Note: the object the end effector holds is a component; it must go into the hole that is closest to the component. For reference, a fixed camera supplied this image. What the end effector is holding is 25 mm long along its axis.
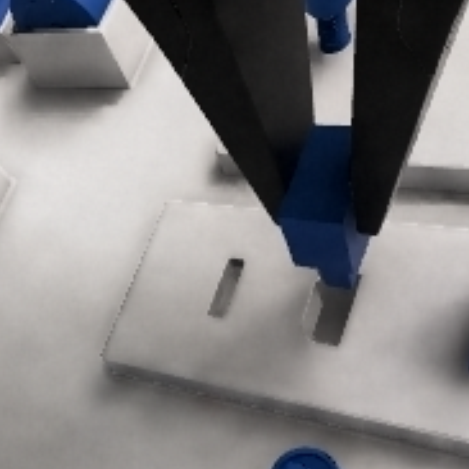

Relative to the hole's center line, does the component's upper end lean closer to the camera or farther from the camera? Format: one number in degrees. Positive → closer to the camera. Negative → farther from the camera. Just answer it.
-0.3
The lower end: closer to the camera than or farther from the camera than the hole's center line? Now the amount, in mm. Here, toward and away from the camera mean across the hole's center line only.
farther, 5.9 mm
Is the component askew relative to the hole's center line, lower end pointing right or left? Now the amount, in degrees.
right, 0.8 deg
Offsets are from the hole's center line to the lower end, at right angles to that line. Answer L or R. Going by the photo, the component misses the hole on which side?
R
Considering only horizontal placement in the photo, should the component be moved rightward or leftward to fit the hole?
It should be moved leftward.
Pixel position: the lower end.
[345, 254]
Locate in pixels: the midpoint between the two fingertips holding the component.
[341, 215]
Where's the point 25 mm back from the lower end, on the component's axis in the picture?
[327, 173]
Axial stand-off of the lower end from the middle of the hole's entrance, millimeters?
9.5 mm
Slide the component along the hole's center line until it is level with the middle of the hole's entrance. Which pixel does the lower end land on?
[350, 278]
